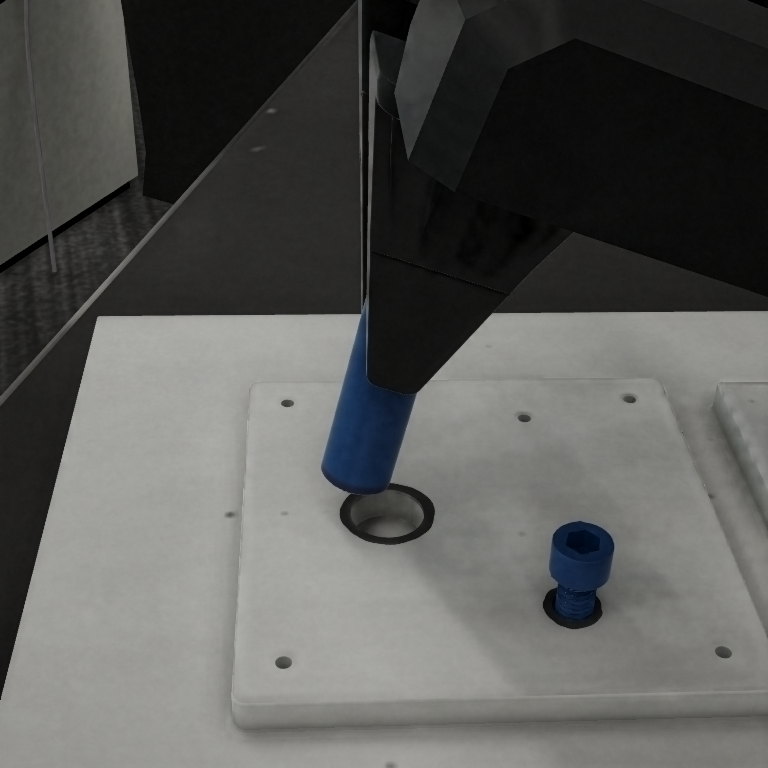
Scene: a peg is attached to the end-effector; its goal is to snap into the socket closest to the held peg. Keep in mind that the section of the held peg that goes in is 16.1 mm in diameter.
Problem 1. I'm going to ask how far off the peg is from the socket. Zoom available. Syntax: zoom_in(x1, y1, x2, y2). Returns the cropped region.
zoom_in(210, 320, 460, 570)
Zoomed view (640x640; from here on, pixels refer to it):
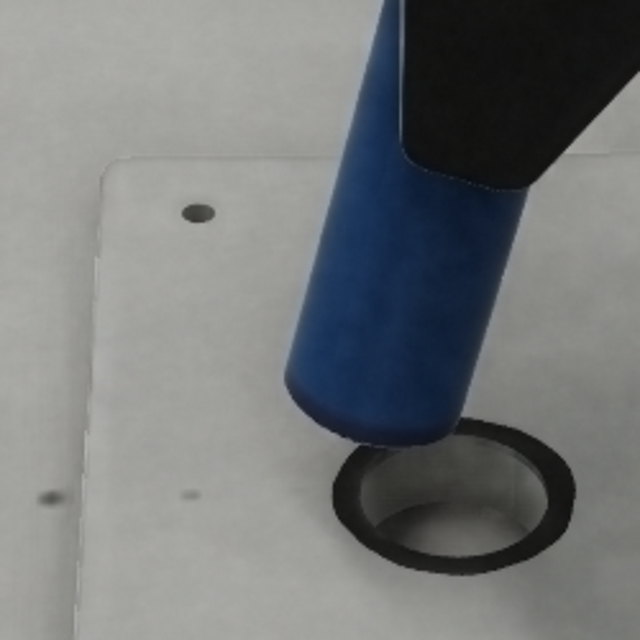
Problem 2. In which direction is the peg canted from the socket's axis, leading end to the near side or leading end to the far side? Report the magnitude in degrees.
5 degrees to the near side
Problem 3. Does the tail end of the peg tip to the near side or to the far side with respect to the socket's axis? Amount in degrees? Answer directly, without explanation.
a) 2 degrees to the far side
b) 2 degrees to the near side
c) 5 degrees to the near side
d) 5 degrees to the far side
d
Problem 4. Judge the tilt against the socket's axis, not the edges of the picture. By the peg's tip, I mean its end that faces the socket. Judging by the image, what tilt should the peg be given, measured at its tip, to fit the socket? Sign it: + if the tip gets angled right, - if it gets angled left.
13°
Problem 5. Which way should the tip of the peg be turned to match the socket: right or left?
Right
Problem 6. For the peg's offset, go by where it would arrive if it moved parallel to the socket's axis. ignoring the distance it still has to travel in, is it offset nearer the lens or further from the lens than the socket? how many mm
nearer the lens, 2.5 mm
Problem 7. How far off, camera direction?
2.5 mm too close to the camera.
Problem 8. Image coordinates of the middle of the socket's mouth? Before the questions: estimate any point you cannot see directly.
[453, 494]
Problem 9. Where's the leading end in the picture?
[371, 396]
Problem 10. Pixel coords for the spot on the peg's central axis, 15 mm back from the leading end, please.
[412, 255]
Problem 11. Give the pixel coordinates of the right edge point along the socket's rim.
[548, 496]
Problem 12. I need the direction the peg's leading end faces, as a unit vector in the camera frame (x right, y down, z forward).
[-0.25, 0.84, 0.48]
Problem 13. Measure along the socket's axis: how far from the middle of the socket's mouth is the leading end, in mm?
13.0 mm
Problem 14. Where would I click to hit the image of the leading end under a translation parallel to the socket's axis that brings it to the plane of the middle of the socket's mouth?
[369, 510]
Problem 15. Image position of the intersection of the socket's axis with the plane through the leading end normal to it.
[457, 381]
